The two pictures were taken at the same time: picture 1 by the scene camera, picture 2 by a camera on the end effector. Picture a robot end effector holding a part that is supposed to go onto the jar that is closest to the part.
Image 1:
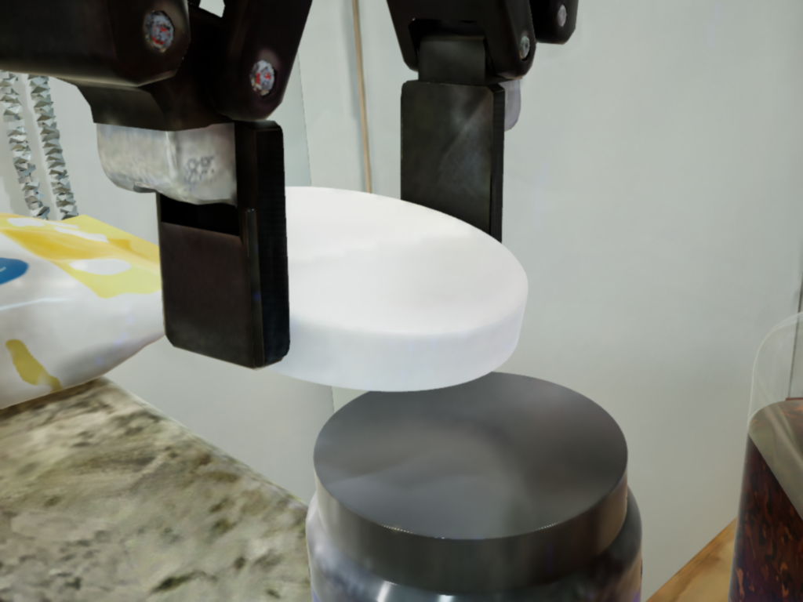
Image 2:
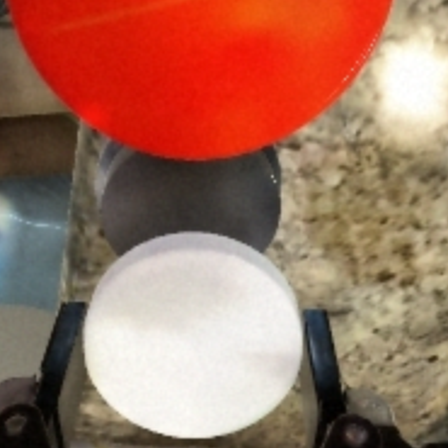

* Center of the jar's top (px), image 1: (467, 440)
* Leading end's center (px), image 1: (349, 301)
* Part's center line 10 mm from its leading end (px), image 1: (357, 253)
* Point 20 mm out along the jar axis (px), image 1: (464, 344)
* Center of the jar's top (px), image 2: (192, 217)
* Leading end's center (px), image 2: (193, 329)
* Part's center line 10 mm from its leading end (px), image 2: (192, 348)
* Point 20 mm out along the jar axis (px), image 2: (195, 256)
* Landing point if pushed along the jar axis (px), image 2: (189, 279)
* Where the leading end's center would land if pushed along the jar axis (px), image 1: (358, 406)
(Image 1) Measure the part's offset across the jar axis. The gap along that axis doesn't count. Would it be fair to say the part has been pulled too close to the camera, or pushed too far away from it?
pushed
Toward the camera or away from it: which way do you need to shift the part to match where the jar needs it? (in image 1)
Toward
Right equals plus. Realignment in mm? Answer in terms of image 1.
20.7 mm
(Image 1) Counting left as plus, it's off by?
20.7 mm
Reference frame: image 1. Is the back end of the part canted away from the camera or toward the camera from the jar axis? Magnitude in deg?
Toward, 2°
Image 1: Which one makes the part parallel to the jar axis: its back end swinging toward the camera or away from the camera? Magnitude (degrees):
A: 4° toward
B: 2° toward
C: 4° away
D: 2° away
D
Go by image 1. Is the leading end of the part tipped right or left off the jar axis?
Left
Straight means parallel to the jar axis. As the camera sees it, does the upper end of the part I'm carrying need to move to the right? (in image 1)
No
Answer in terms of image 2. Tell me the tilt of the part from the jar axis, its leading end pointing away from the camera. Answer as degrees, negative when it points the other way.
12
